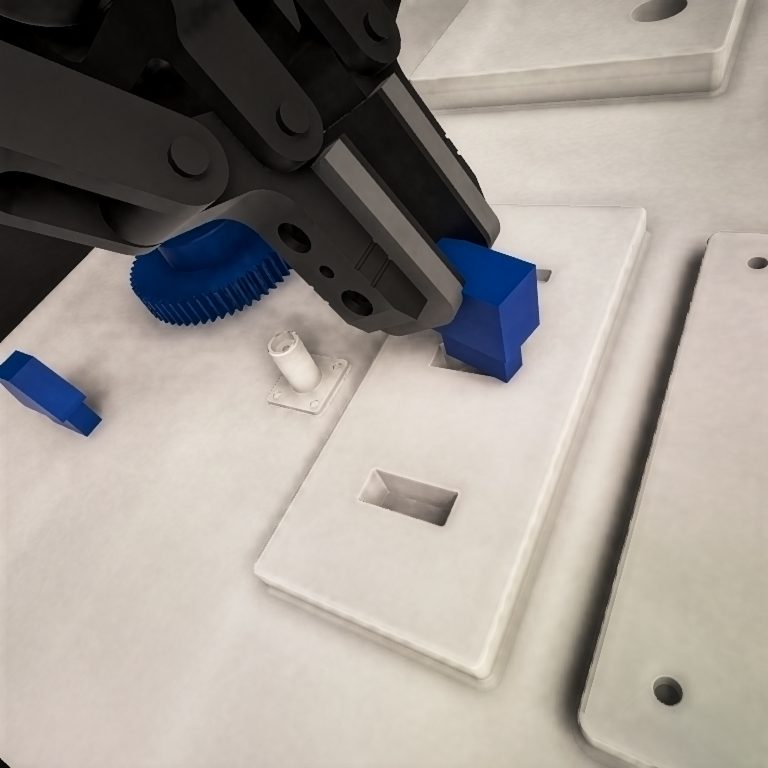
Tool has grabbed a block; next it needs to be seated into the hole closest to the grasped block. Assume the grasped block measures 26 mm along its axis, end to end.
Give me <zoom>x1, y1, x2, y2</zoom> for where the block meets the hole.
<zoom>380, 190, 620, 430</zoom>
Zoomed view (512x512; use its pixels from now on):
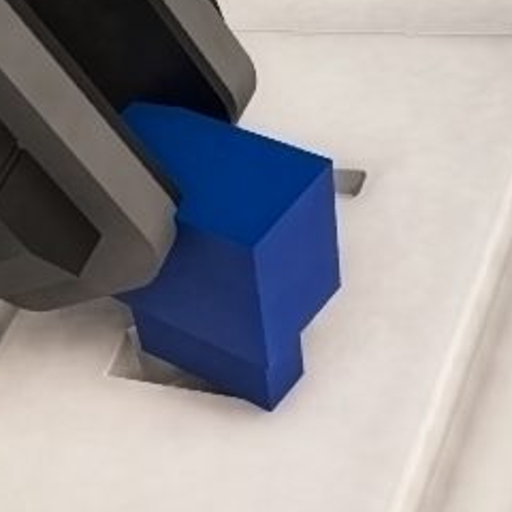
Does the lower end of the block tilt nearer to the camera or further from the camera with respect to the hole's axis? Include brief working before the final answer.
If it were straight, the block would be seen about 42° from end-on
It's seen about 40° from end-on
Its back end leans 42 - 40 = 2° nearer to the camera, so its lower end points further from the camera
So: further
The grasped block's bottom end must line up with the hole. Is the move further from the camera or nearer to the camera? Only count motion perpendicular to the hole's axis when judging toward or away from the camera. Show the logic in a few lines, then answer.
Lower end at (226, 354), hole at (199, 351)
Gap along the axis ≈ 1.2 mm
Pushed straight in, it lands at (228, 362)
Its miss has a component of 18.1 px nearer to the camera
Scale that way ≈ 6.97 px/mm
Offset = 18.1 / 6.97 = 2.6 mm
So: further
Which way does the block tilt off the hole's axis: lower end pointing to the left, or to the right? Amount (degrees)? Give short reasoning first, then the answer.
Lower end at (226, 354)
20 mm back along its center line: (202, 216)
If it were straight, that would be at (186, 214)
The difference has a component of 14.8 px to the right
At about 10.97 px/mm, that's 14.8 / 10.97 = 1.3 mm
Its back end leans asin(1.3 / 20) = 4° that way, so its lower end points to the left
So: left, 4°
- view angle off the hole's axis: 43°
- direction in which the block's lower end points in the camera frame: [0.24, 0.60, 0.76]
